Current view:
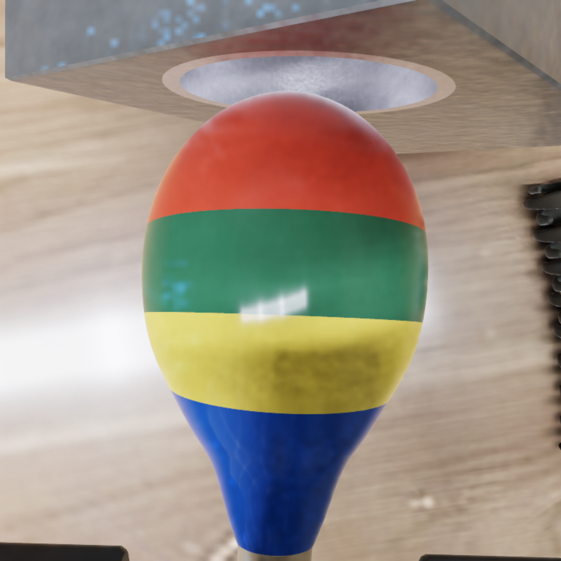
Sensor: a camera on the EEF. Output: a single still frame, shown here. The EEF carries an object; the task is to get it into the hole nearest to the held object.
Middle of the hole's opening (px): (307, 89)
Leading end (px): (291, 96)
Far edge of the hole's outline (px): (305, 112)
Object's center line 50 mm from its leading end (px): (282, 340)
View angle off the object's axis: 73.7°
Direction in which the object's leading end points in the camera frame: [0.04, -1.00, 0.02]
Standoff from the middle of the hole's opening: 2.3 mm
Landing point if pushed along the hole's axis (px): (291, 84)
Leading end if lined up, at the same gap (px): (307, 100)
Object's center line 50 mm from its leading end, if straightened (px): (283, 337)
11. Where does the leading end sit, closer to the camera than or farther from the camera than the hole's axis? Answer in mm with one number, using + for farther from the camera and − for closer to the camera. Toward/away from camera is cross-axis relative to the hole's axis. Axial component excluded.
-4.2
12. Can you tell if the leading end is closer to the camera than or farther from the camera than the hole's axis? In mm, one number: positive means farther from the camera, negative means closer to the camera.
-4.2
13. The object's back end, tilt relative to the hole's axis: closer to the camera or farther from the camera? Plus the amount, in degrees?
Closer, 5.0°
